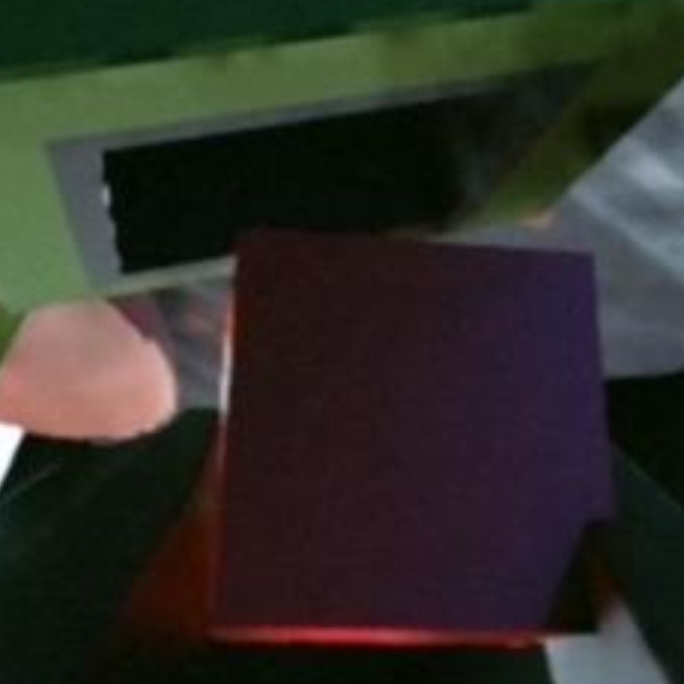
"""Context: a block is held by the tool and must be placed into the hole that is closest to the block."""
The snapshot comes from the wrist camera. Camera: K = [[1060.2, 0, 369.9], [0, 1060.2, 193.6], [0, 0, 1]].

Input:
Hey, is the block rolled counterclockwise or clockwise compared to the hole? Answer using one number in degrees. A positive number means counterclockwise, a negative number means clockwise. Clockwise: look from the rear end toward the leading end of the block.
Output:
0
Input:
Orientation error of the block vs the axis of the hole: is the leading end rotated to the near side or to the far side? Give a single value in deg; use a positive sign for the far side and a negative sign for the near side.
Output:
8
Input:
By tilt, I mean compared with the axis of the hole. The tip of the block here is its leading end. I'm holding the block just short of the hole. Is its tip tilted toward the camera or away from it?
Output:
Away from the camera.
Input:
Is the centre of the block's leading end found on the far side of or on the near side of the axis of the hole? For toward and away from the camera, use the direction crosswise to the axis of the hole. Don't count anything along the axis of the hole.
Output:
far side
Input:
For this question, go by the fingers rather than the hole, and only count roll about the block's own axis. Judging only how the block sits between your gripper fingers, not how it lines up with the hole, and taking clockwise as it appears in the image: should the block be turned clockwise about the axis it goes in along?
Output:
No
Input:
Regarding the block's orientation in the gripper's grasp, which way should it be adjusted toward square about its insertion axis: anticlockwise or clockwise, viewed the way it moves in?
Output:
Anticlockwise
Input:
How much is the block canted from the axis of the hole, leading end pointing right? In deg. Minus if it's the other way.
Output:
13
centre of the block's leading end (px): (388, 296)
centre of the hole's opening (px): (309, 191)
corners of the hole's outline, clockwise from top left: (95, 151), (554, 81), (448, 217), (121, 276)
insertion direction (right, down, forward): [-0.23, -0.93, 0.28]
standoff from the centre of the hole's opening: 7 mm
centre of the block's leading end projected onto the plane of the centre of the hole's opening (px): (371, 224)
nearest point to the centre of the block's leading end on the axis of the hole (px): (328, 275)
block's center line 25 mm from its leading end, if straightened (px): (454, 568)
